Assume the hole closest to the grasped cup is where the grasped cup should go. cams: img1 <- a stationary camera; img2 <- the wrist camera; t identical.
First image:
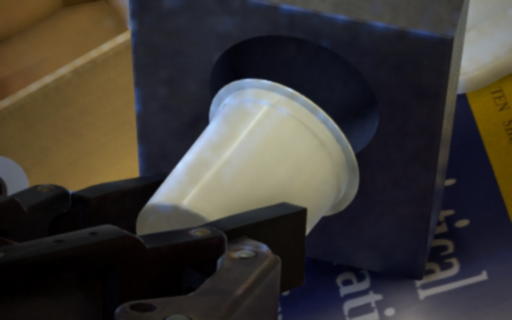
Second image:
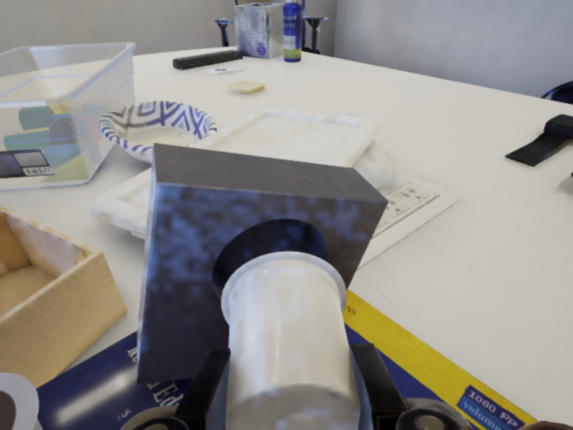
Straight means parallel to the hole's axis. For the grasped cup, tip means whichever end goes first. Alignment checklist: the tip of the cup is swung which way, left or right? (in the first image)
right
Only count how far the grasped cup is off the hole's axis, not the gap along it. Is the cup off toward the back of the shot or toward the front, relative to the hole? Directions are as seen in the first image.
Toward the back
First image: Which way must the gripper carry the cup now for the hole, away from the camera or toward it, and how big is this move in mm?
Toward the camera, 3.2 mm.
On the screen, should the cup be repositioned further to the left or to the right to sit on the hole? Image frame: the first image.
It should be repositioned further to the left.
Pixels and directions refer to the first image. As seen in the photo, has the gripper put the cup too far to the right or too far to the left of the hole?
It has put it too far to the right.
